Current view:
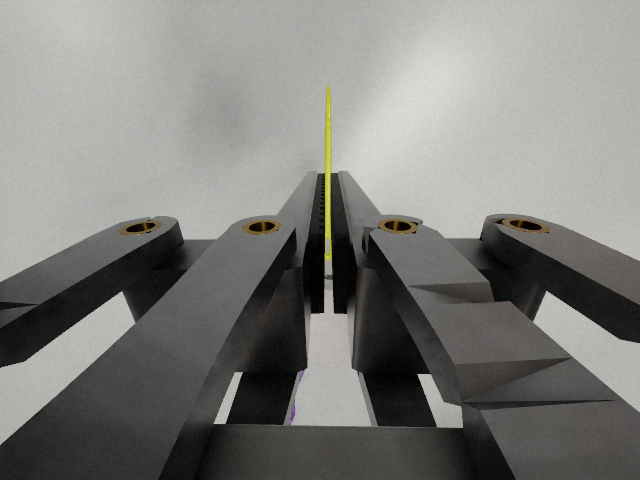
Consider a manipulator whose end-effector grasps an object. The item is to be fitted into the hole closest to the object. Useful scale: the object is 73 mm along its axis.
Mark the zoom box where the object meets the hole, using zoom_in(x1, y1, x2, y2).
zoom_in(270, 190, 370, 290)
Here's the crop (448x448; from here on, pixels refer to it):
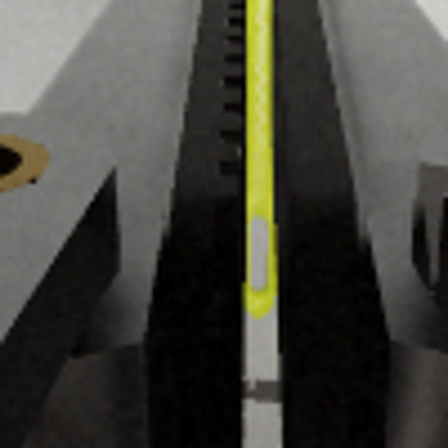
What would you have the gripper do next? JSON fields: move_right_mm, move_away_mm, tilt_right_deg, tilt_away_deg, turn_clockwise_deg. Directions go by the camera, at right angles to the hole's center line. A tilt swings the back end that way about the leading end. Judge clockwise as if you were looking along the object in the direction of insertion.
{"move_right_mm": 2.1, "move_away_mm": -3.8, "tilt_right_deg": 6, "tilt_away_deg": 0, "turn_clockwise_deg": 0}
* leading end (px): (258, 316)
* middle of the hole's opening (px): (268, 390)
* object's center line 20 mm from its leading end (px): (258, 140)
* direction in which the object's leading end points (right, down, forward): [0.01, 0.91, 0.42]
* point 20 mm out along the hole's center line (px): (290, 220)
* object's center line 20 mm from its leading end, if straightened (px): (279, 141)
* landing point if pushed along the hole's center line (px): (251, 369)
